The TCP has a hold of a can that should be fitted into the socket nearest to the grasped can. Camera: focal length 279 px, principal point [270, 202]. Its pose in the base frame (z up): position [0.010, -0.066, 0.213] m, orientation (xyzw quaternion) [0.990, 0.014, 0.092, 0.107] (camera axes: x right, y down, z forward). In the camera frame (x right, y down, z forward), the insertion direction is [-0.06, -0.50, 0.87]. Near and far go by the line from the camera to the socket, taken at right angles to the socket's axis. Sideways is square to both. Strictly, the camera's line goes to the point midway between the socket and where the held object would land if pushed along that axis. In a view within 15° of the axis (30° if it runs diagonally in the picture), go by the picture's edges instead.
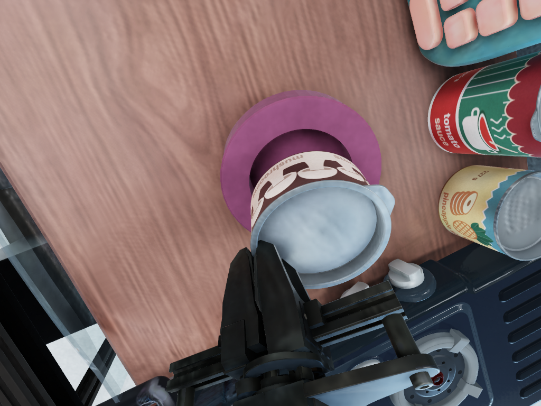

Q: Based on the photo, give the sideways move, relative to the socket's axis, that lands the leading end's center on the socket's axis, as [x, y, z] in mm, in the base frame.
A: [0.1, 1.5, 0.5]
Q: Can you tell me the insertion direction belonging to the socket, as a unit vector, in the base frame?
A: [0.09, 0.30, -0.95]
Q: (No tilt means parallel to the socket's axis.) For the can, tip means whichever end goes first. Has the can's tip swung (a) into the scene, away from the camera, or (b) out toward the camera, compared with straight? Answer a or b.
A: b
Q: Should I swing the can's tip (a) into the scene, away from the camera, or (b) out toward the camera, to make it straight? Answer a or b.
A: a
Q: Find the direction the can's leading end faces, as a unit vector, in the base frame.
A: [0.07, 0.37, -0.93]
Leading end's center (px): [308, 204]
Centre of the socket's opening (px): [301, 181]
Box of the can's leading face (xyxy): [250, 150, 366, 247]
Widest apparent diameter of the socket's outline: 106 px
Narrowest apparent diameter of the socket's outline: 94 px
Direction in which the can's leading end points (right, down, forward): [-0.08, -0.56, 0.83]
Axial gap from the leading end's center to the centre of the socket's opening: 27 mm
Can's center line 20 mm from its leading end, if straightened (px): [316, 224]
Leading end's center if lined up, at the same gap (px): [309, 201]
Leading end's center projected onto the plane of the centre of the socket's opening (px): [301, 183]
